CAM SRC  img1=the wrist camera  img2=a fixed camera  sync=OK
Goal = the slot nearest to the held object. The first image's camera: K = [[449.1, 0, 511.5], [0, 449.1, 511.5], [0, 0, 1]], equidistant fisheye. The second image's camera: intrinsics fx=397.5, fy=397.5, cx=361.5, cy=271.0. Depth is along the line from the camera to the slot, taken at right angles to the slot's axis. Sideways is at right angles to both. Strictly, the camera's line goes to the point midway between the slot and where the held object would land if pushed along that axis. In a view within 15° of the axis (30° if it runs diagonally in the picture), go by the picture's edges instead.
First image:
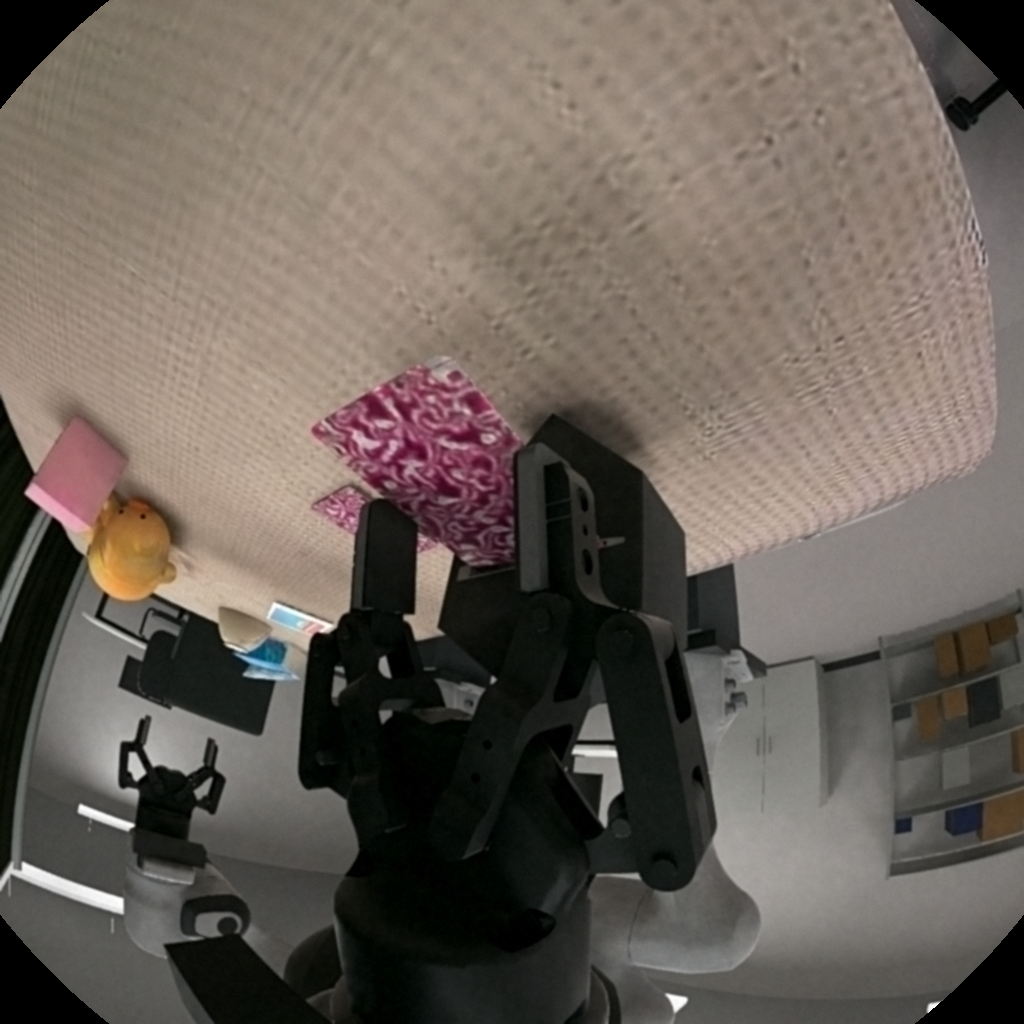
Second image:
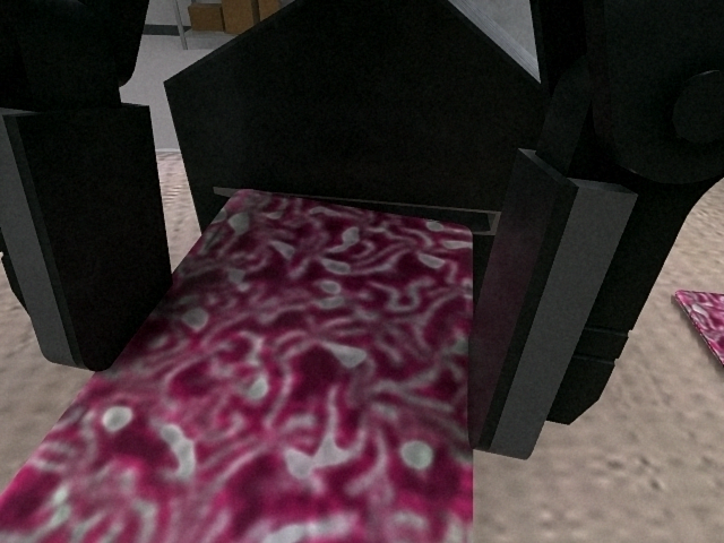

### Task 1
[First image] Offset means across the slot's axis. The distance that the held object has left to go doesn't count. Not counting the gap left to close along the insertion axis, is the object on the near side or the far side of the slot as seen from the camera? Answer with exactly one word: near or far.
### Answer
near

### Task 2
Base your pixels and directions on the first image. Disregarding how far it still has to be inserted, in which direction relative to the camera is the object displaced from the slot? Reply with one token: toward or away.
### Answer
toward

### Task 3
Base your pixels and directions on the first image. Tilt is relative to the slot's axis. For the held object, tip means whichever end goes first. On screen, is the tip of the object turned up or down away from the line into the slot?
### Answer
down
